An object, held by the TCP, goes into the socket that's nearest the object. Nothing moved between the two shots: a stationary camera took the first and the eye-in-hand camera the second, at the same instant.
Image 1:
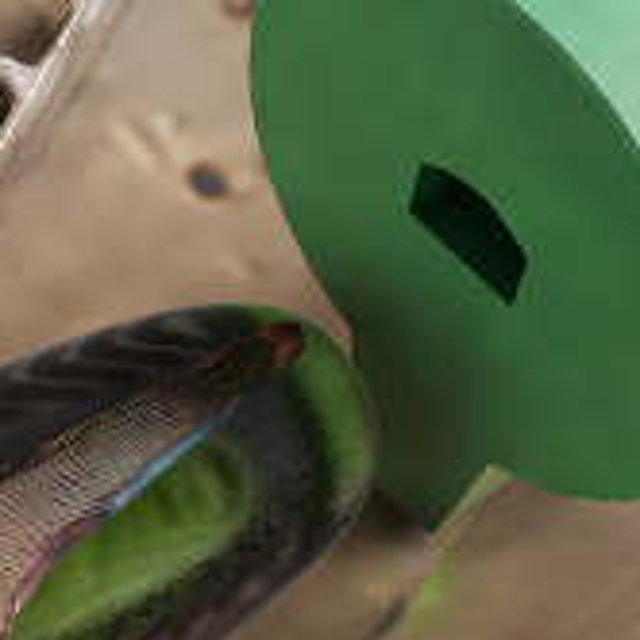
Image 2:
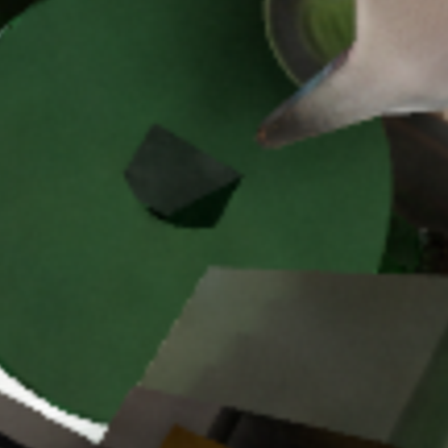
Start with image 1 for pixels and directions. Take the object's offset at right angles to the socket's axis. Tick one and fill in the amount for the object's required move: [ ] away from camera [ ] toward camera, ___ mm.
Toward camera, 4.6 mm
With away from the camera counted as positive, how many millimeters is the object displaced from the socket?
4.6 mm
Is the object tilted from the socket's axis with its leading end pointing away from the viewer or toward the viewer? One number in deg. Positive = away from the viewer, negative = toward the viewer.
-2
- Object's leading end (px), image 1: (296, 332)
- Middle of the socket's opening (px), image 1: (469, 226)
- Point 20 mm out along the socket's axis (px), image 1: (309, 336)
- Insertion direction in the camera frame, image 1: [0.72, -0.49, 0.49]
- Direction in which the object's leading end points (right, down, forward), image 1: [0.74, -0.49, 0.46]
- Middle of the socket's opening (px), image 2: (179, 183)
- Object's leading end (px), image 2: (265, 137)
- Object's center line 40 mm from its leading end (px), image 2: (412, 57)
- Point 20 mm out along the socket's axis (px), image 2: (236, 152)
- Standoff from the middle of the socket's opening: 18.3 mm
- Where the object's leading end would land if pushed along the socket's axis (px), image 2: (211, 167)
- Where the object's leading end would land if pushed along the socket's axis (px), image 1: (441, 232)
